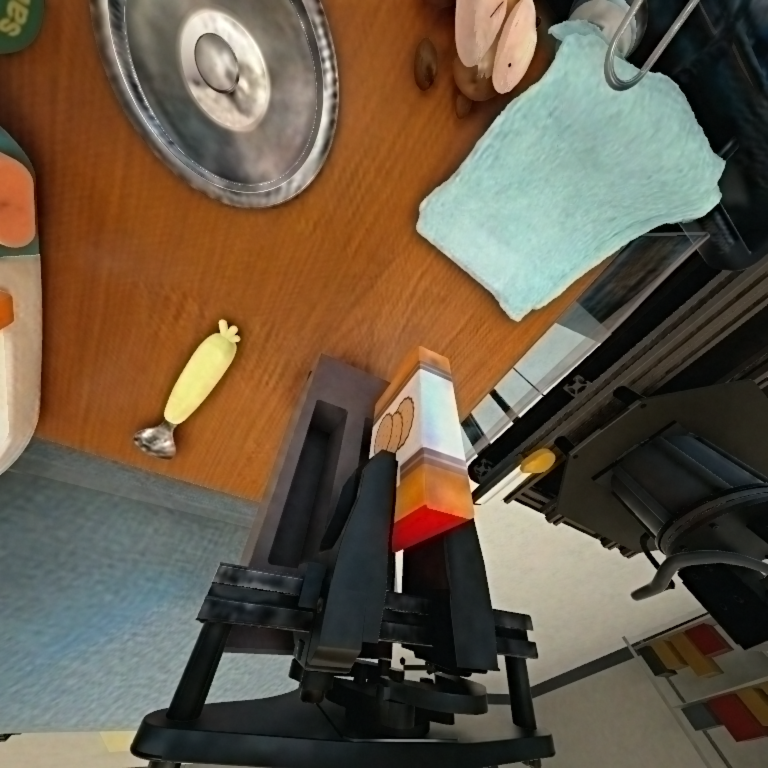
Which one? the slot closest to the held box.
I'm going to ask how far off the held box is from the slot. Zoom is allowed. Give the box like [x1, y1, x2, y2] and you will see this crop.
[240, 350, 620, 730]
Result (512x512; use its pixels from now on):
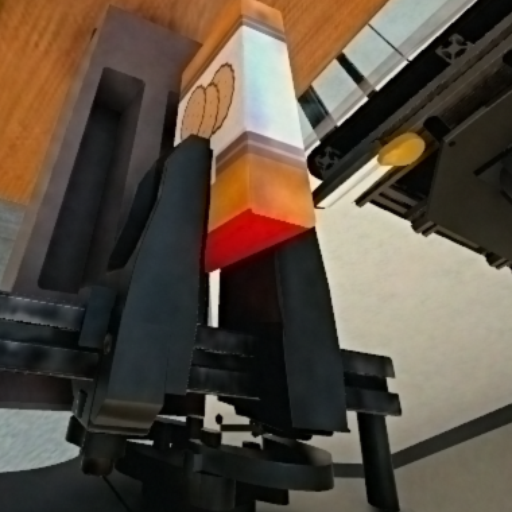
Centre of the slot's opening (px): [179, 181]
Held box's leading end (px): [194, 155]
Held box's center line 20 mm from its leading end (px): [220, 128]
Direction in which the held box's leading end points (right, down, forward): [-0.43, 0.62, 0.65]
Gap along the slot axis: 6.6 mm
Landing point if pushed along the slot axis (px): [185, 161]
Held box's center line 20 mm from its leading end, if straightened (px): [224, 132]
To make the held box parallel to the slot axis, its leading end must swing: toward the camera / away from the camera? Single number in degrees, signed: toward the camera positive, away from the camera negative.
0
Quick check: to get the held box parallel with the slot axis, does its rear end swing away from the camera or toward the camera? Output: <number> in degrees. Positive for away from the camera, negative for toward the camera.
0
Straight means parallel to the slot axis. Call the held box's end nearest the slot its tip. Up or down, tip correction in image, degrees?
Up 4°
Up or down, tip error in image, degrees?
Down 4°
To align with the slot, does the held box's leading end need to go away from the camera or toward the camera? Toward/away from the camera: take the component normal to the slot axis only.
Toward
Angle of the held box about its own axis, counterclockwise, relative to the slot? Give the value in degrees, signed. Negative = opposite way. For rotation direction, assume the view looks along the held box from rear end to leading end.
-1
